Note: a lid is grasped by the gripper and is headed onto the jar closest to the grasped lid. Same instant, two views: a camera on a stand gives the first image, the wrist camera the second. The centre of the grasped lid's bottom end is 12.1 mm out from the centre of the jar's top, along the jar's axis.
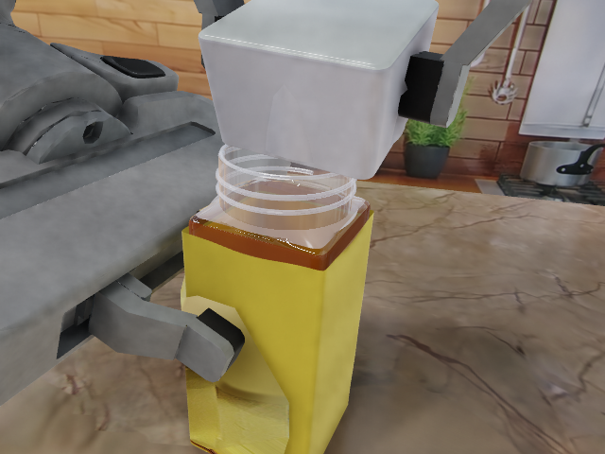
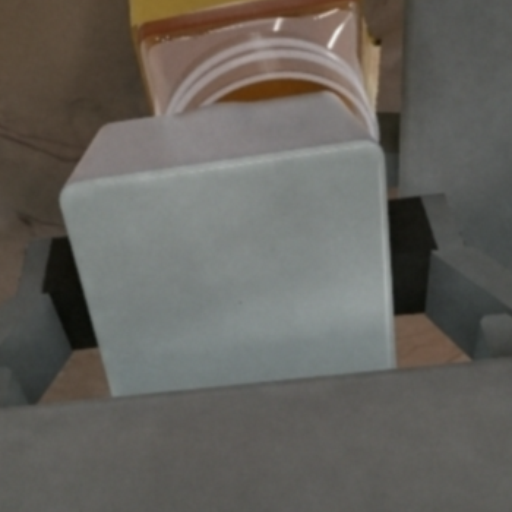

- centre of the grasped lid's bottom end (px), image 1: [323, 122]
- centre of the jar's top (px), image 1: [288, 152]
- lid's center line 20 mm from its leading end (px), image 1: [324, 64]
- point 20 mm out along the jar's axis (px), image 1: [290, 94]
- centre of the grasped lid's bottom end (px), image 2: [233, 217]
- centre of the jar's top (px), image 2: [274, 165]
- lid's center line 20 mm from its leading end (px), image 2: [237, 262]
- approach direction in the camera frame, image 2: [-0.12, -0.68, 0.73]
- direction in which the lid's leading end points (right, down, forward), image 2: [-0.03, -0.46, 0.89]
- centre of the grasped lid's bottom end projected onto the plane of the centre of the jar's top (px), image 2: [227, 182]
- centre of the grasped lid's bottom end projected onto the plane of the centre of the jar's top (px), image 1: [320, 156]

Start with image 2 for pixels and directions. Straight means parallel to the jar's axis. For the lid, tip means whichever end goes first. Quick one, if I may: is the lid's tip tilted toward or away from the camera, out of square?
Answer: Away

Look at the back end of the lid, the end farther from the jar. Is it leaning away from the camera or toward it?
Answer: Toward it

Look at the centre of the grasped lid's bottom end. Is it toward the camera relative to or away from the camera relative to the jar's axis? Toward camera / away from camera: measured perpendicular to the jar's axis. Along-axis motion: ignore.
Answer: away

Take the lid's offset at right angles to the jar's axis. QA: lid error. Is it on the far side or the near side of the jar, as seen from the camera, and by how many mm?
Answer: Far side, 1.9 mm

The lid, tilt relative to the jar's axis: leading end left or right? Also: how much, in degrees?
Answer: 1.9° right

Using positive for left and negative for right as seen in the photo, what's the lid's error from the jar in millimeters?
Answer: +11.5 mm

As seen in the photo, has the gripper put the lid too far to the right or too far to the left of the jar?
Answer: It has put it too far to the left.

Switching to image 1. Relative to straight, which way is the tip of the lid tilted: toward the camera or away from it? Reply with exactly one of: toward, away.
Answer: away

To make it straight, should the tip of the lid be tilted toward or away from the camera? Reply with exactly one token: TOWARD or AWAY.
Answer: TOWARD
